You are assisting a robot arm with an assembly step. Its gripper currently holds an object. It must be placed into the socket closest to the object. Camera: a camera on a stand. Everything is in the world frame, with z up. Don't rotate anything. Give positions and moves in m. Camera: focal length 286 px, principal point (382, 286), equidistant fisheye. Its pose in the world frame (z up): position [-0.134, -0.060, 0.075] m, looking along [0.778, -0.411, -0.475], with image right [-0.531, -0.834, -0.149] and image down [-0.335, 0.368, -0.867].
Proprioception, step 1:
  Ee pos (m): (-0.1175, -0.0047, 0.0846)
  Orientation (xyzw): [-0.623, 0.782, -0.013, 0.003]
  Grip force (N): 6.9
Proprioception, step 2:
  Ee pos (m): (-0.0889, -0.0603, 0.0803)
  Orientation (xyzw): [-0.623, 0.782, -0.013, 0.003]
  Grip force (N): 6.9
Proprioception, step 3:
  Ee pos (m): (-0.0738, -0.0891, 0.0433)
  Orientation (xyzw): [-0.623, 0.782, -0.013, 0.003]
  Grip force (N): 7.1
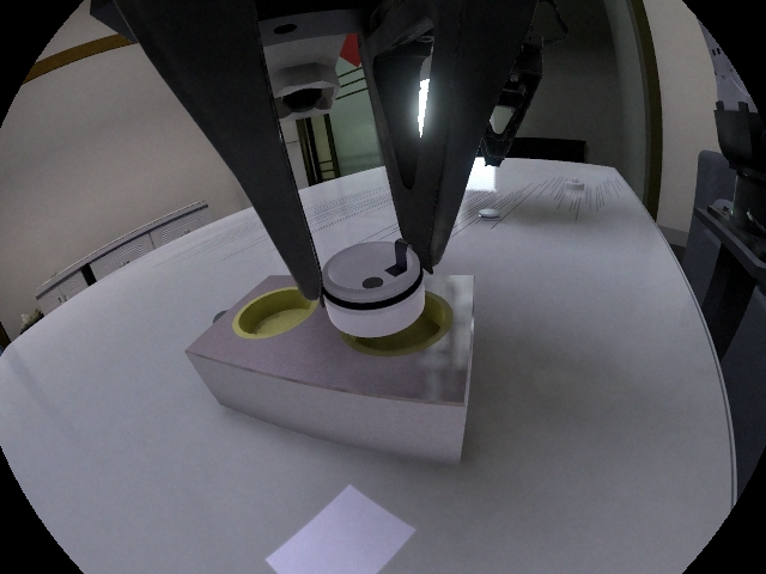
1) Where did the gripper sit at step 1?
(-0.1175, -0.0047, 0.0846)
